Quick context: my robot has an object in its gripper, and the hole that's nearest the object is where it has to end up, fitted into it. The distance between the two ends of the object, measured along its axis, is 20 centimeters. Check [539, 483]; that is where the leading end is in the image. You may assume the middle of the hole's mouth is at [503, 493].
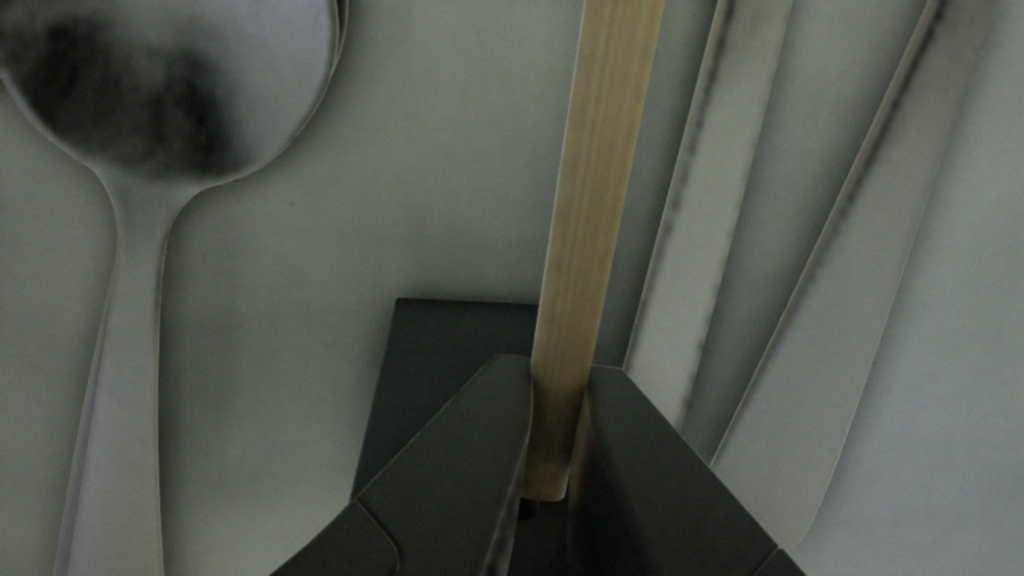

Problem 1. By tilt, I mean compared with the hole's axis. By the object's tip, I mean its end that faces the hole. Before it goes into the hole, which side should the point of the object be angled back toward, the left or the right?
It should be angled back toward the right.

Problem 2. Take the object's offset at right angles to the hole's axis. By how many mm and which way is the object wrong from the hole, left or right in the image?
4.0 mm right

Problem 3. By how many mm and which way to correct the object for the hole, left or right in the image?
4.0 mm left

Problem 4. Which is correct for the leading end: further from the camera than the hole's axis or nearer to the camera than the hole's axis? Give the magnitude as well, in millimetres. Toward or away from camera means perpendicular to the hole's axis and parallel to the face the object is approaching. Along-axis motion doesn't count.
0.2 mm nearer

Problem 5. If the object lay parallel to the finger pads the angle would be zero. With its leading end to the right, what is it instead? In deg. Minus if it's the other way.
0

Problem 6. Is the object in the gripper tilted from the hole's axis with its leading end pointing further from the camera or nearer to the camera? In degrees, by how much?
7° further
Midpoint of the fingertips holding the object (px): [561, 386]
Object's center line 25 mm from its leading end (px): [567, 324]
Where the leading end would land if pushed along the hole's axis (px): [538, 496]
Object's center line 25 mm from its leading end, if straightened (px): [548, 303]
